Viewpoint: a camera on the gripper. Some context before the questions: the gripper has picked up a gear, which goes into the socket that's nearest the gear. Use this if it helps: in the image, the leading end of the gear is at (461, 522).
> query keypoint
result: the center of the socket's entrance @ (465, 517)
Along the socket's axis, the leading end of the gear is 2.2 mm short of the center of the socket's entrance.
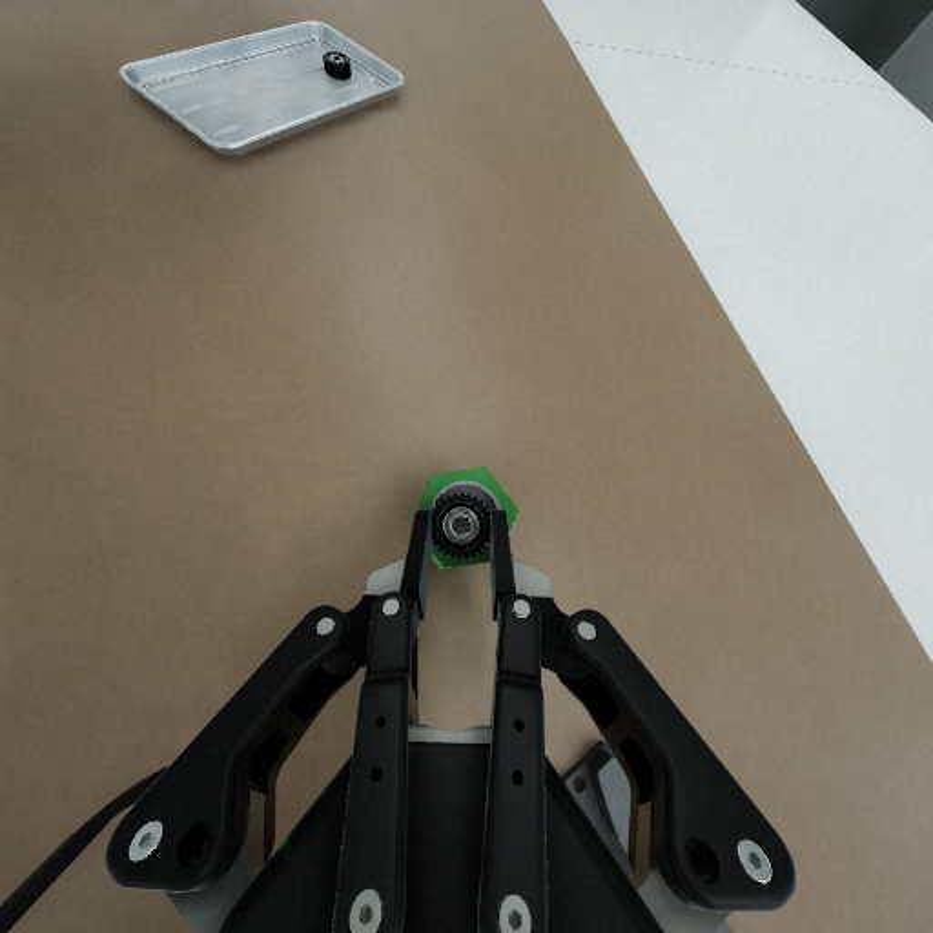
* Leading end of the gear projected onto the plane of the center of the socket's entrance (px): (462, 522)
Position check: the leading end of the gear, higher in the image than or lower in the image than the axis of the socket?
Lower
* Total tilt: 0°
